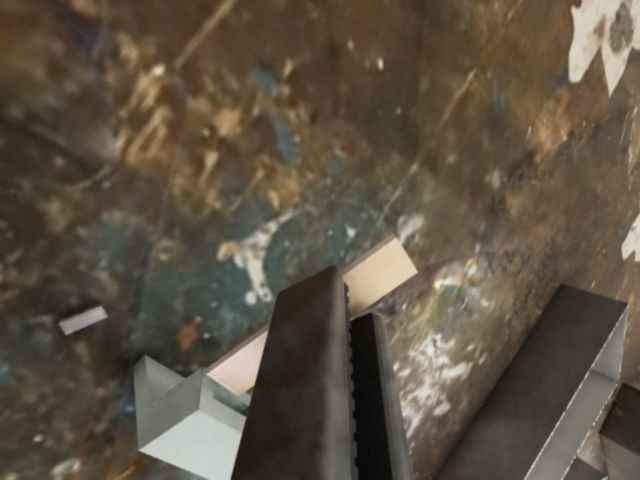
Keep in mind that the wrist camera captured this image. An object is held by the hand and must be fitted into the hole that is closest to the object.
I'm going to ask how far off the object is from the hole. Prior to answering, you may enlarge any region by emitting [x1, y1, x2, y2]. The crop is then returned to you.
[130, 320, 290, 480]
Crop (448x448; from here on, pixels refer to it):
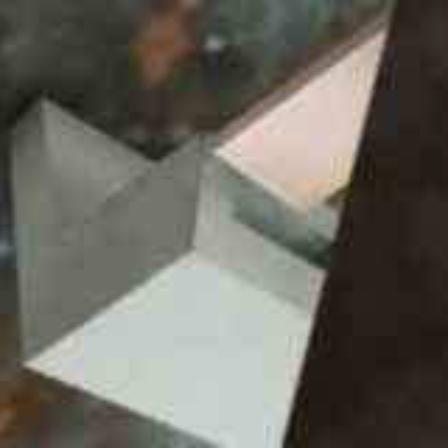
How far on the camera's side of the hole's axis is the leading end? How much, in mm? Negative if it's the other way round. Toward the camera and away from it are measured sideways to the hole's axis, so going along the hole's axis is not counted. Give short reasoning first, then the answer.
Leading end at x=259, y=175, hole at x=285, y=230
Gap along the axis ≈ 3.6 mm
Pushed straight in, it lands at x=236, y=191
Its miss has a component of 24.2 px towards the camera
Scale that way ≈ 5.23 px/mm
Offset = 24.2 / 5.23 = 4.6 mm
So: 4.6
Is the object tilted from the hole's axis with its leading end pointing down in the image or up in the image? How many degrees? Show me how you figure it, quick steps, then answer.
Leading end at x=259, y=175
10 mm back along its center line: x=323, y=130
If it were straight, that would be at x=323, y=131
The difference has a component of 0.4 px up in the image
At about 8.69 px/mm, that's 0.4 / 8.69 = 0.0 mm
Its rear end leans asin(0.0 / 10) = 0° that way
So: 0 degrees
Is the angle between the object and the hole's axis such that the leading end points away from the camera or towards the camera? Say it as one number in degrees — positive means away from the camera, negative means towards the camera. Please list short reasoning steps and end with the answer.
If it were straight, the object would be seen about 56° from end-on
It's seen about 57° from end-on
Its rear end leans 57 - 56 = 1° away from the camera, so its leading end points towards the camera
So: -1
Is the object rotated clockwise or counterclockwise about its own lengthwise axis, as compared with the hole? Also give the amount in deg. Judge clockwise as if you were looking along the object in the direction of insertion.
clockwise, 1 degree
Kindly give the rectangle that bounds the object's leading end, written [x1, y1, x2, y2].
[211, 135, 302, 213]
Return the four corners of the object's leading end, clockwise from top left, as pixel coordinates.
x=213, y=135, x=302, y=195, x=302, y=213, x=211, y=154
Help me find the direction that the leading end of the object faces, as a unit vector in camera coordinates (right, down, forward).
[-0.80, 0.59, 0.14]
